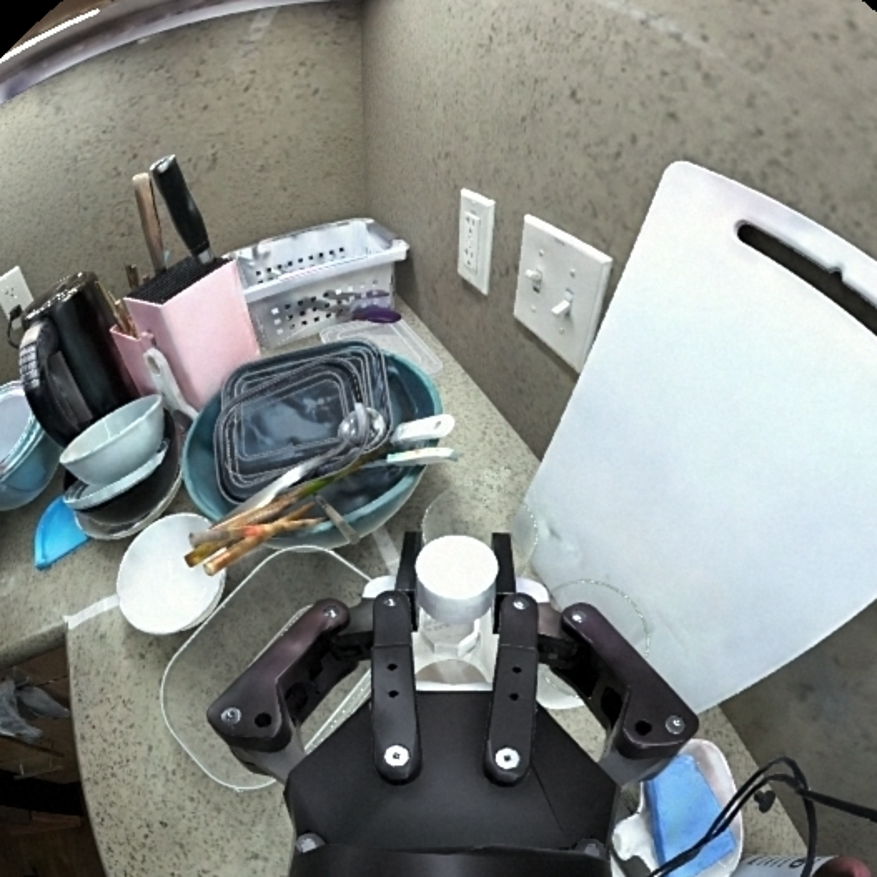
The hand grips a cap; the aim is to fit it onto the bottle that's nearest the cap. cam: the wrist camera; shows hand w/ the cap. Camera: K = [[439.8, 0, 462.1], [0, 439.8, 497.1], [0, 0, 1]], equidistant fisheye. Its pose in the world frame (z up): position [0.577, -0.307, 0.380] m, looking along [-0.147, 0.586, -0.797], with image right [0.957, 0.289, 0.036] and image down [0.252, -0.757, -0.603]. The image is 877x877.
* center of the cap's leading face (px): (455, 591)
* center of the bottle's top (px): (450, 619)
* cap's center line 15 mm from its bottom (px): (456, 568)
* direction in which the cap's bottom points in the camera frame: [-0.03, 0.74, 0.67]
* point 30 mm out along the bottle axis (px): (451, 588)
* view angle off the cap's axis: 35.4°
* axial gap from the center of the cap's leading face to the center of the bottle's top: 10.9 mm
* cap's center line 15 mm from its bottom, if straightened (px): (456, 574)
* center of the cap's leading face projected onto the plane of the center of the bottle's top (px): (455, 602)
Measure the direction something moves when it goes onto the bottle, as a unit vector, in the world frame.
[0.00, 0.00, -1.00]
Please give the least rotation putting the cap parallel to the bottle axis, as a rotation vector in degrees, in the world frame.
[10, 3, 0]
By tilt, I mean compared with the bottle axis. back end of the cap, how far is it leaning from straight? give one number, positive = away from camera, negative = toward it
+10.6°
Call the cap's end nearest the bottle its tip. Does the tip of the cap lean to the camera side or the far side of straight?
It leans to the camera side, by 10.6°.
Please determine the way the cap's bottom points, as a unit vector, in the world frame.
[0.06, -0.18, -0.98]
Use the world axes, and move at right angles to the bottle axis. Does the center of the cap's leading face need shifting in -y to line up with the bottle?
yes
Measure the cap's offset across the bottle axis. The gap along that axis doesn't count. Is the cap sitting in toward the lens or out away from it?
out
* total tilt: 10.6°
